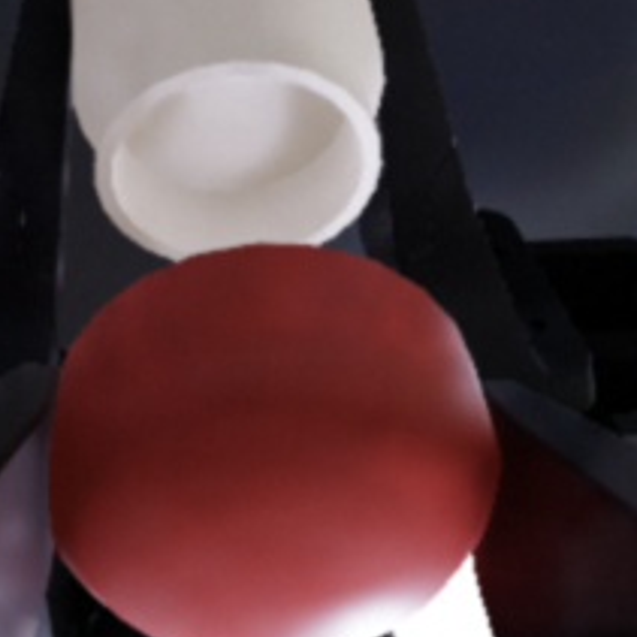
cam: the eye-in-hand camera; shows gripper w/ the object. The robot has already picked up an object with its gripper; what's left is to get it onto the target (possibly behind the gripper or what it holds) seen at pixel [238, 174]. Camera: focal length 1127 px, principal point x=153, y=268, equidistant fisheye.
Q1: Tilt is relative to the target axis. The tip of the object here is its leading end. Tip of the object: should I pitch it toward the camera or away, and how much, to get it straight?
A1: Toward, 15°
